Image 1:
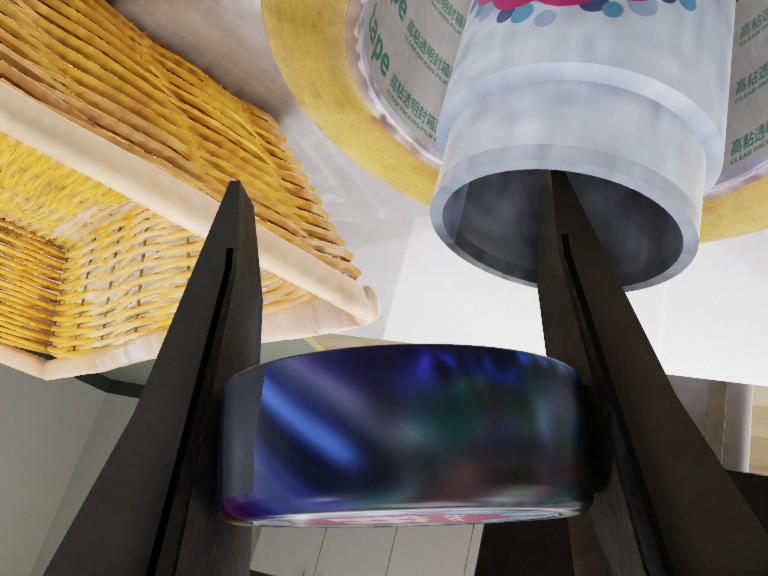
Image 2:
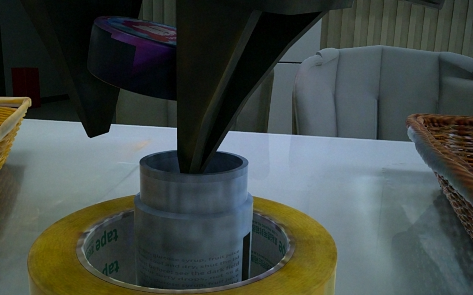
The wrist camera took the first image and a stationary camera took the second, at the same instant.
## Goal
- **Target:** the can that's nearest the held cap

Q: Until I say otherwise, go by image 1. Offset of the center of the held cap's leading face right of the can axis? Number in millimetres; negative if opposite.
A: -17.4

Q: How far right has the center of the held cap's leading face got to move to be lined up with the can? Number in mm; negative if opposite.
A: 17.4

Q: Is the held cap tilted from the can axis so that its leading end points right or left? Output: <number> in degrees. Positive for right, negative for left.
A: -16

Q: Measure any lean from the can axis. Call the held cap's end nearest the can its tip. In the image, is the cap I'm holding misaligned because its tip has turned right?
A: No

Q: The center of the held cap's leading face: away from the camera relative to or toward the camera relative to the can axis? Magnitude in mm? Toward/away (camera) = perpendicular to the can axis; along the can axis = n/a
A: 0.0 mm

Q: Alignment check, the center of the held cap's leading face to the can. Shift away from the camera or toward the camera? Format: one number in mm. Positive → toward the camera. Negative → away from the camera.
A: 0.0

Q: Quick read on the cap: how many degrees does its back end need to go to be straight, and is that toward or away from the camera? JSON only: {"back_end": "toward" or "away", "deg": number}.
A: {"back_end": "toward", "deg": 3}

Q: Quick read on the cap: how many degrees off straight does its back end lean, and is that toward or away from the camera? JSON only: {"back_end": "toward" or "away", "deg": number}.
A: {"back_end": "away", "deg": 3}
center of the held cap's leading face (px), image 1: (400, 391)
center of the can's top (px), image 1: (556, 237)
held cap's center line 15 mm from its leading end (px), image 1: (404, 502)
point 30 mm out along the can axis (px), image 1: (522, 426)
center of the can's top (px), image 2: (194, 160)
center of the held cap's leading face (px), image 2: (156, 78)
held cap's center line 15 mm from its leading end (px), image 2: (163, 38)
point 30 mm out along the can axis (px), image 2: (195, 78)
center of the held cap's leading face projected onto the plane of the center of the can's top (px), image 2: (157, 154)
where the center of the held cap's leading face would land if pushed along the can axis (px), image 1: (445, 215)
